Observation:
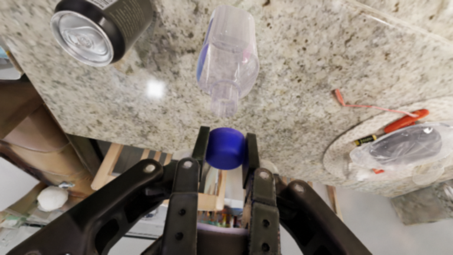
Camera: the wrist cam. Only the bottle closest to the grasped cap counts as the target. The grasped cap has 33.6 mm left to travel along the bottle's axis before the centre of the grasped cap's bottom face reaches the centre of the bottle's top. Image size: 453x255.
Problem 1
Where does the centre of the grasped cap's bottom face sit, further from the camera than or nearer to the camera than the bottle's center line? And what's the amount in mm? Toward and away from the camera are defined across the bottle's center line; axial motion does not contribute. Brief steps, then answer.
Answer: Leading end at (226, 139), bottle at (223, 107)
Gap along the axis ≈ 33.6 mm
Pushed straight on, it lands at (228, 110)
Its miss has a component of 1.9 px further from the camera
Scale that way ≈ 0.8 px/mm
Offset = 1.9 / 0.8 = 2.4 mm
Final answer: 2.4 mm further

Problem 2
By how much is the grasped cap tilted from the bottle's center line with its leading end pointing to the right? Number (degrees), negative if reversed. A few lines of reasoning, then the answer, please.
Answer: Leading end at (226, 139)
20 mm back along its center line: (223, 161)
If it were straight, that would be at (224, 162)
The difference has a component of 0.6 px to the left
At about 1.38 px/mm, that's 0.6 / 1.38 = 0.4 mm
Its tail end leans asin(0.4 / 20) = 1° that way, so its leading end points to the right
Final answer: 1

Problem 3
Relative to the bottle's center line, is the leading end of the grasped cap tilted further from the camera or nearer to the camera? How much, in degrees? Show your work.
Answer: Leading end at (226, 139)
20 mm back along its center line: (223, 161)
If it were straight, that would be at (224, 162)
The difference has a component of 0.1 px nearer to the camera
At about 0.69 px/mm, that's 0.1 / 0.69 = 0.1 mm
Its tail end leans asin(0.1 / 20) = 0° that way
Final answer: 0°

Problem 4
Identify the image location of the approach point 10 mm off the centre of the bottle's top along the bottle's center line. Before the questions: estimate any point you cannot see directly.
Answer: (222, 115)

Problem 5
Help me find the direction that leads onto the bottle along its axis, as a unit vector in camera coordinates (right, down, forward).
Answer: [0.06, -0.76, 0.65]

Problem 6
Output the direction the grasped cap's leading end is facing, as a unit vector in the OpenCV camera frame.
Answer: [0.08, -0.75, 0.65]
